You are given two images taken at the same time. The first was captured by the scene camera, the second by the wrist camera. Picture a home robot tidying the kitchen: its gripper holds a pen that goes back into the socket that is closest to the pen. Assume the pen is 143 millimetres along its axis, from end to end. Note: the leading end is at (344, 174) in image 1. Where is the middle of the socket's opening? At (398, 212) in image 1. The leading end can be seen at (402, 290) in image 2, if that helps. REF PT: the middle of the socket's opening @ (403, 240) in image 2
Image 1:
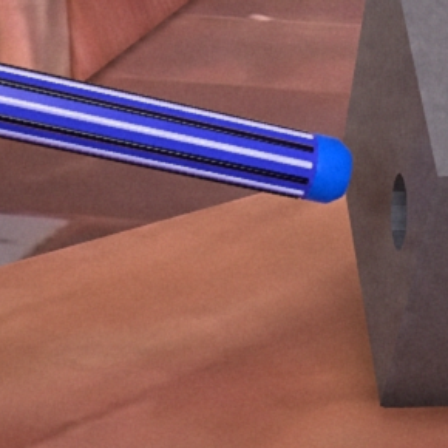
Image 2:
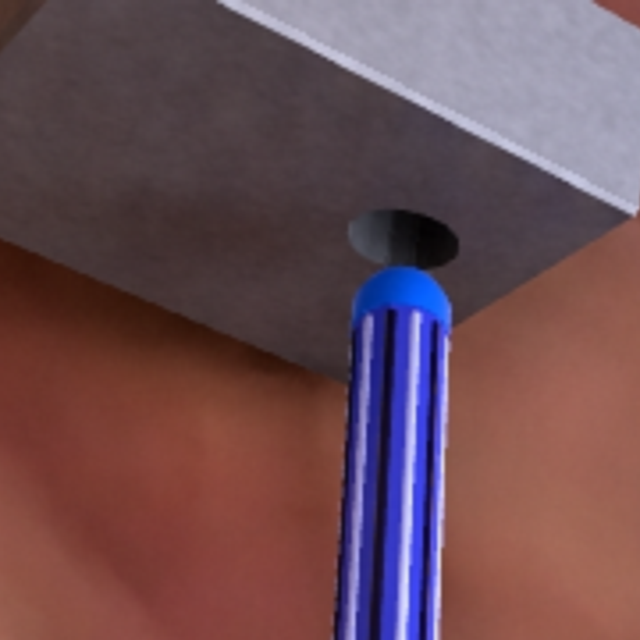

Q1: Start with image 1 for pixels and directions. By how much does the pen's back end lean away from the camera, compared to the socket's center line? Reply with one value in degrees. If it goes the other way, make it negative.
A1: -7
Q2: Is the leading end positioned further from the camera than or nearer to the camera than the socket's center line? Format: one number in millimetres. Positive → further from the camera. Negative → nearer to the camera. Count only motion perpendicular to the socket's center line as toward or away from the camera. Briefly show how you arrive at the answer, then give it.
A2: Image 1: leading end at (344, 174), socket at (398, 212)
Image 2: leading end at (402, 290), socket at (403, 240)
Let g be the gap along the axis, d the offset away from image 1's camera, and s the offset downward in image 1
s ≈ -3.9 mm
In image 1 it looks 5.9 mm out along the axis: 0.98 g + 0.21 d = 5.9
In image 2 it looks 0.4 mm across the axis (right is positive): -0.96 d + 0.28 s = 0.4
Solving: g = 6.4 mm, d = -1.6 mm
So: -1.6
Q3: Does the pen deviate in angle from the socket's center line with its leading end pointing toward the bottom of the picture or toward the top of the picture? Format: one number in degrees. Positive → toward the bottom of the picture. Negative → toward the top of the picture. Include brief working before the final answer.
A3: Leading end at (344, 174)
20 mm back along its center line: (158, 134)
If it were straight, that would be at (154, 172)
The difference has a component of 37.1 px toward the top of the picture
At about 10.33 px/mm, that's 37.1 / 10.33 = 3.6 mm
Its back end leans asin(3.6 / 20) = 10° that way, so its leading end points toward the bottom of the picture
So: 10
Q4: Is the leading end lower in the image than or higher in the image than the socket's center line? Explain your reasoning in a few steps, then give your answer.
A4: Leading end at (344, 174), socket at (398, 212)
Gap along the axis ≈ 6.4 mm
Pushed straight in, it lands at (402, 174)
Its miss has a component of 38.0 px toward the top of the picture
Scale that way ≈ 9.66 px/mm
Offset = 38.0 / 9.66 = 3.9 mm
So: higher
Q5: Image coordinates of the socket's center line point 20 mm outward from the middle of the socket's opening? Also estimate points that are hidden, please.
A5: (215, 211)
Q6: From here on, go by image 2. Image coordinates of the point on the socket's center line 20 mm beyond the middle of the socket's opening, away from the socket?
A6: (368, 492)
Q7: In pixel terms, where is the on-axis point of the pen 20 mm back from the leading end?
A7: (390, 526)
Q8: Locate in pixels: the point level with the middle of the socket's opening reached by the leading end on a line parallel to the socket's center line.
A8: (413, 210)
